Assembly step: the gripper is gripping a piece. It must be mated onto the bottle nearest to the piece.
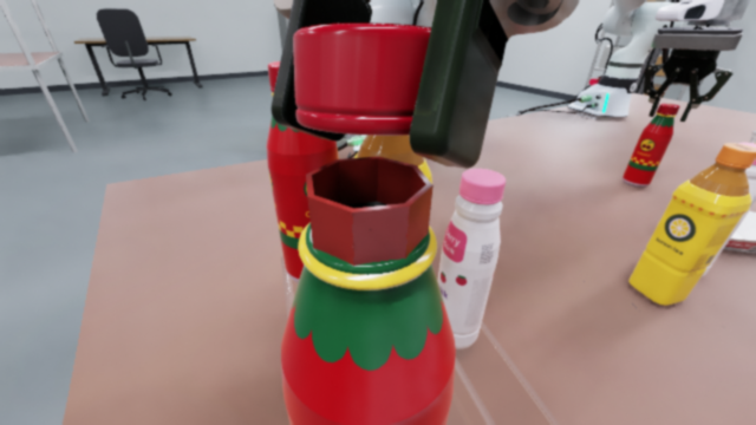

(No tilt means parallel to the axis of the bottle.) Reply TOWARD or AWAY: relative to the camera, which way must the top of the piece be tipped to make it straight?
TOWARD
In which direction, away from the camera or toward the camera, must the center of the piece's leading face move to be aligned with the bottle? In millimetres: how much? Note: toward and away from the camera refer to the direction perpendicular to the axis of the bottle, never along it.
Toward, 6.6 mm
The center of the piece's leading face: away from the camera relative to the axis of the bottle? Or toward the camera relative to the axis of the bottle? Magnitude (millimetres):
Away, 6.6 mm
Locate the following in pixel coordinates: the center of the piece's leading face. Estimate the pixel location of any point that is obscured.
(374, 124)
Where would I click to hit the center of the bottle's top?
(367, 179)
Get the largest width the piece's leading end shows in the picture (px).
156 px
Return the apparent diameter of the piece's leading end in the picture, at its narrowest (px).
20 px
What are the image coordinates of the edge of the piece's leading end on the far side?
(374, 116)
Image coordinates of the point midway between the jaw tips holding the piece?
(368, 142)
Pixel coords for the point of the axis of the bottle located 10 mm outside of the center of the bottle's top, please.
(367, 138)
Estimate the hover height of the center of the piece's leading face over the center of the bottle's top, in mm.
11.2 mm
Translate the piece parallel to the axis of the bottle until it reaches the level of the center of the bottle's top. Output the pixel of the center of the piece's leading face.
(374, 168)
